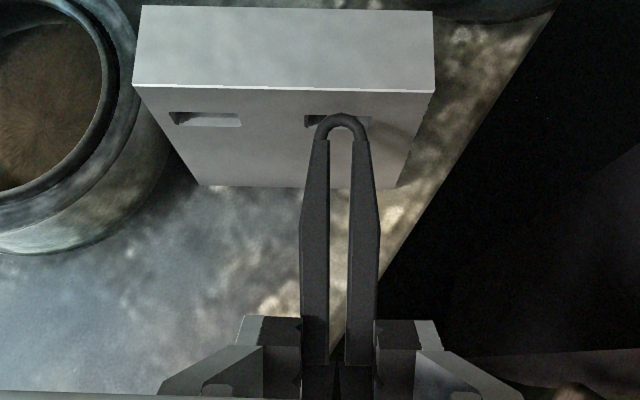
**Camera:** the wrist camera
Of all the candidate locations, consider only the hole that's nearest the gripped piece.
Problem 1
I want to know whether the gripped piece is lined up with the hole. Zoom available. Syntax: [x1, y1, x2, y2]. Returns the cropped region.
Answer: [200, 40, 530, 370]
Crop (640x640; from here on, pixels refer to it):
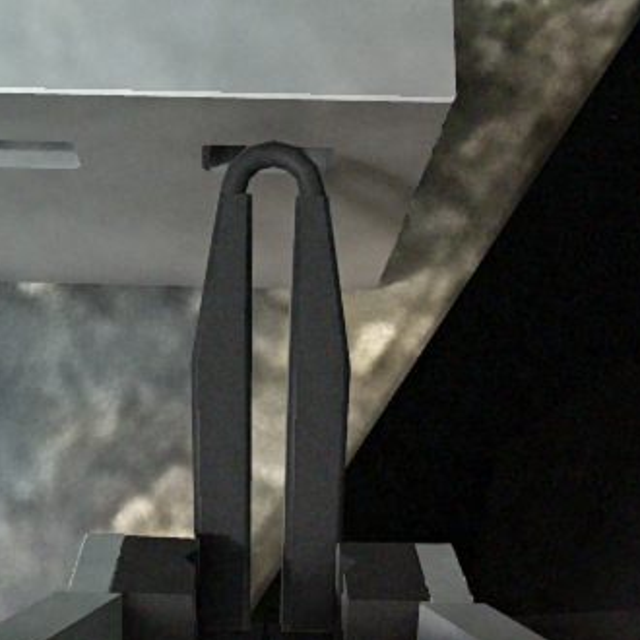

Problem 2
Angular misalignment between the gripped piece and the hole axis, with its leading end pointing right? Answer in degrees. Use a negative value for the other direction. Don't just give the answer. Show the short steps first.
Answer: Leading end at (273, 141)
50 mm back along its center line: (268, 478)
If it were straight, that would be at (268, 478)
The difference has a component of 0.3 px left
At about 7.36 px/mm, that's 0.3 / 7.36 = 0.0 mm
Its back end leans asin(0.0 / 50) = 0° that way
Final answer: 0

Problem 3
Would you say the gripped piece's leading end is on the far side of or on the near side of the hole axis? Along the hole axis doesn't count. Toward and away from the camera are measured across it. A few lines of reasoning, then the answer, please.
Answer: Leading end at (273, 141), hole at (268, 160)
Gap along the axis ≈ 2.2 mm
Pushed straight in, it lands at (274, 128)
Its miss has a component of 31.7 px to the near side
Scale that way ≈ 2.79 px/mm
Offset = 31.7 / 2.79 = 11.4 mm
Final answer: near side
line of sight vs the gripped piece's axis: 65 degrees
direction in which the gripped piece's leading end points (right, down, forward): [0.03, -0.96, 0.28]
